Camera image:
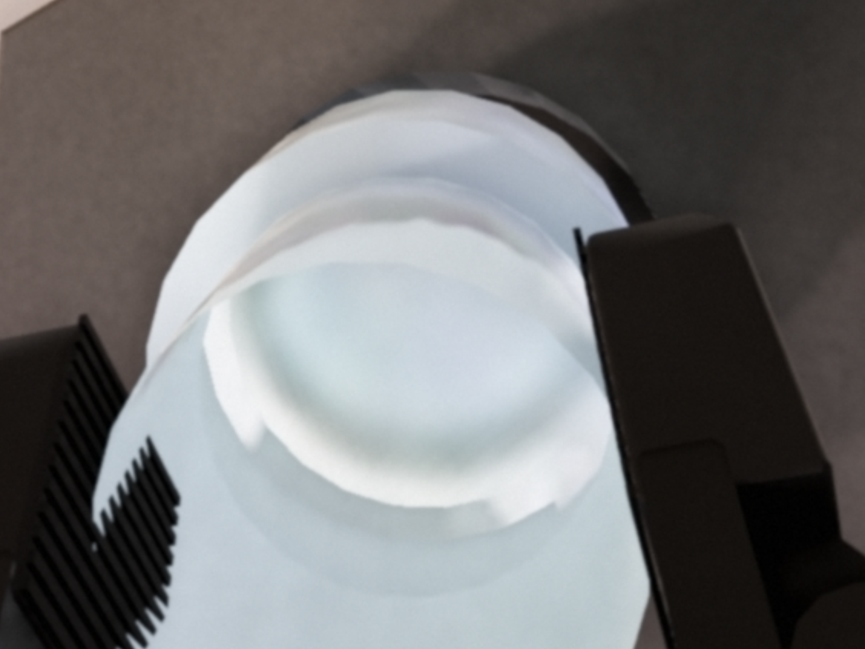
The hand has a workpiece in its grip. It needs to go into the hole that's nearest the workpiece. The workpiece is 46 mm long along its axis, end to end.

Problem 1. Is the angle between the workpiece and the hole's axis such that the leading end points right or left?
left

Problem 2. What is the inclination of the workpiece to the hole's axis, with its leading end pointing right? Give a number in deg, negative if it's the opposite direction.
-6

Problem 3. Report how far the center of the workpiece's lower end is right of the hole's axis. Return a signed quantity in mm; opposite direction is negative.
0.1

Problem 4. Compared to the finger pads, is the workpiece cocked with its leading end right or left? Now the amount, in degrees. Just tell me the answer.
0°

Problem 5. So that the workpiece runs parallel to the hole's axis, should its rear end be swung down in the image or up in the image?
up

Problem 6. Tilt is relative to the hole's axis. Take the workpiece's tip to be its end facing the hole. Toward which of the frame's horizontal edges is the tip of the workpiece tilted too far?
Toward the top edge

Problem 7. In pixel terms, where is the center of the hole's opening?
(430, 312)

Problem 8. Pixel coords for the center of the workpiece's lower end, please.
(421, 309)

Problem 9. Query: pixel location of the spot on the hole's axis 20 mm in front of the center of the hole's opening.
(383, 314)

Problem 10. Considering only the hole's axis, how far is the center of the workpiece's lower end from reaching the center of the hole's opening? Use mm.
Hard to tell when looking along the axis: probably 2 to 16 mm. A look from the side would help.

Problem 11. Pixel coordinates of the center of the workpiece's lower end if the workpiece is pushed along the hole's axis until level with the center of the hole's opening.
(432, 309)
